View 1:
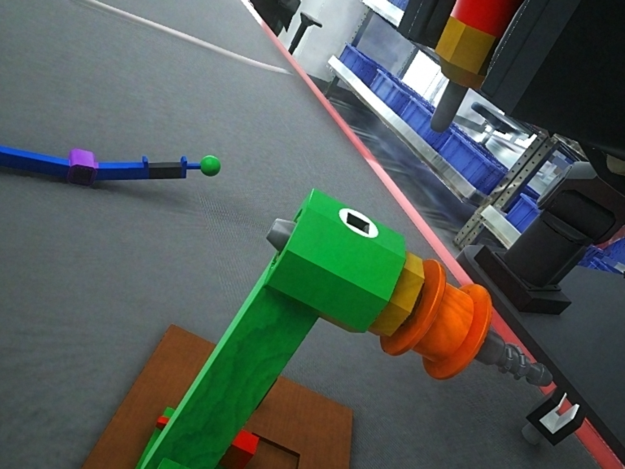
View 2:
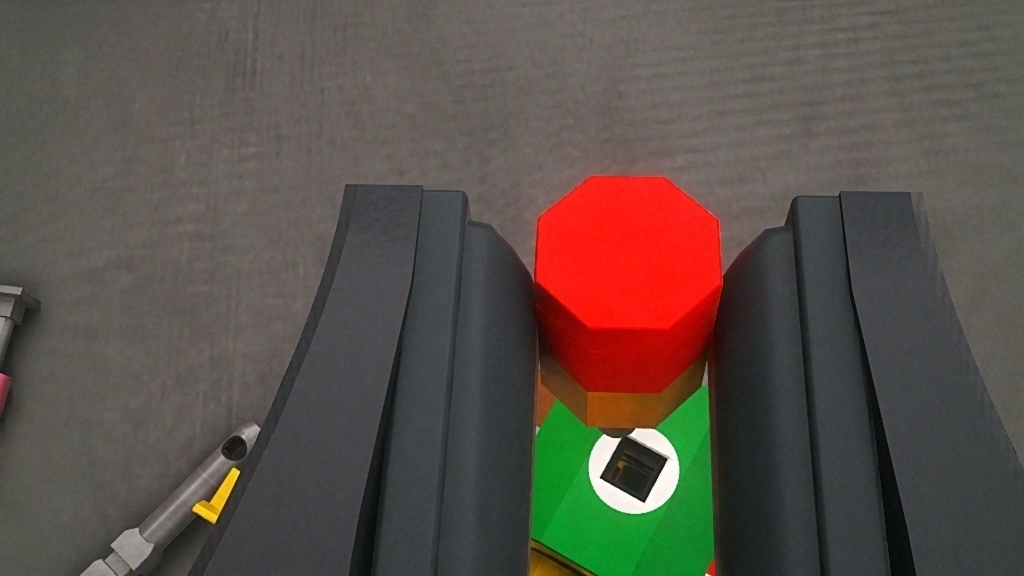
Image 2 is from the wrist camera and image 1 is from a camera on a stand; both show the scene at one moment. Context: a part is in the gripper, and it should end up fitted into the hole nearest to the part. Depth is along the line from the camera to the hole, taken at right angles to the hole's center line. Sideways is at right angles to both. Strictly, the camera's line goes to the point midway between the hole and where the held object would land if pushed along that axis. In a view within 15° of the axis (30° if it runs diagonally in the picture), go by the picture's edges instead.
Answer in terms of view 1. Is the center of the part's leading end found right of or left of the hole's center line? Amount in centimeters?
0.36 cm right
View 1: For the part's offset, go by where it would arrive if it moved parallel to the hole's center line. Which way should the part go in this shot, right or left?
It should go left.
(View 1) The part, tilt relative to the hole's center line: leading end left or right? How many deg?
8° right
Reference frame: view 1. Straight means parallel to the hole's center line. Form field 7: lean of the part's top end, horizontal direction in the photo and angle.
Left, 8°
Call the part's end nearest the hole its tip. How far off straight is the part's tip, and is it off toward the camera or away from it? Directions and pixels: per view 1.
7°, away from the camera
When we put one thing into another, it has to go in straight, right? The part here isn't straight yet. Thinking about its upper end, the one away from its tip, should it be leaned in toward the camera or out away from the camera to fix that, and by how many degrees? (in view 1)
Out away from the camera, 7 degrees.
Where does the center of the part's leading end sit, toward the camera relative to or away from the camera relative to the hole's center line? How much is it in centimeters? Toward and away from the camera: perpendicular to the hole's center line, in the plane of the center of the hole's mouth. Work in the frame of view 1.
0.14 cm toward
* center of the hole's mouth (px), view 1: (358, 222)
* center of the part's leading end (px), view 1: (436, 130)
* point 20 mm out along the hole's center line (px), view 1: (395, 166)
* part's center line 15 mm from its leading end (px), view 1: (464, 72)
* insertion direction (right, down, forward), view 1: [-0.45, 0.75, 0.49]
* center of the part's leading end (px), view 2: (616, 424)
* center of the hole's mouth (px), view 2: (634, 468)
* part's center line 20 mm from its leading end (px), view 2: (621, 342)
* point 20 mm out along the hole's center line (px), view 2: (640, 436)
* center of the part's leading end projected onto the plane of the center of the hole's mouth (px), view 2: (609, 479)
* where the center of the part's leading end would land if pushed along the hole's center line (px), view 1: (367, 231)
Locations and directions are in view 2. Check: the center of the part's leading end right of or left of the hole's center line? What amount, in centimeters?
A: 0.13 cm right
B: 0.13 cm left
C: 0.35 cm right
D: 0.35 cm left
D
